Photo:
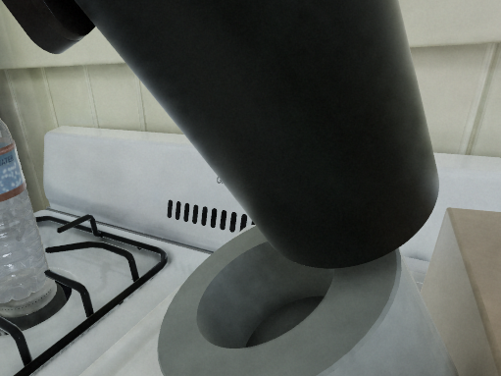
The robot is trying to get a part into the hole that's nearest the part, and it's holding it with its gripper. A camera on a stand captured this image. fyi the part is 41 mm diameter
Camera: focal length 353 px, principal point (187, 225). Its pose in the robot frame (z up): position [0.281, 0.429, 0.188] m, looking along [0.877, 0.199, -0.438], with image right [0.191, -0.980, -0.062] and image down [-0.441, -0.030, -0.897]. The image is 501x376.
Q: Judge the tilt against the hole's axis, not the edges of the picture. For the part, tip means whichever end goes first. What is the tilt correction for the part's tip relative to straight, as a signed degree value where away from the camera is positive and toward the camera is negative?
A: -21°
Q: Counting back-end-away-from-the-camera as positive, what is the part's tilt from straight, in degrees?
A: -21 degrees
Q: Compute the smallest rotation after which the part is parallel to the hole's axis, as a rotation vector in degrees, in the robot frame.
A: [-1, 19, -11]
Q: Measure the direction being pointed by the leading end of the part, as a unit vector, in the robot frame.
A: [0.43, -0.44, -0.79]
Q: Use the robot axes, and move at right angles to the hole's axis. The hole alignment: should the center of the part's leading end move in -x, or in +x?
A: -x
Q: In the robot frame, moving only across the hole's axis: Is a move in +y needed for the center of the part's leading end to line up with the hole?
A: yes
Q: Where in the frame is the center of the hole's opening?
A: (259, 285)
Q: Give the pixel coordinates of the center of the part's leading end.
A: (338, 196)
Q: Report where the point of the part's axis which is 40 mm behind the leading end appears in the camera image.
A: (273, 63)
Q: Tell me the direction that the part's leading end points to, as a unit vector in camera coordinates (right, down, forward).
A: [0.56, 0.53, 0.63]
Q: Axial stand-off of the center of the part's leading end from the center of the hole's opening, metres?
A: 0.013 m
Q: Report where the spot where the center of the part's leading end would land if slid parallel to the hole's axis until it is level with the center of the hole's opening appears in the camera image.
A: (358, 234)
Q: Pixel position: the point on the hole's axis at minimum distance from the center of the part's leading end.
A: (236, 252)
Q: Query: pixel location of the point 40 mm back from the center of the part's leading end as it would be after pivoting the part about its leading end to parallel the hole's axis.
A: (261, 45)
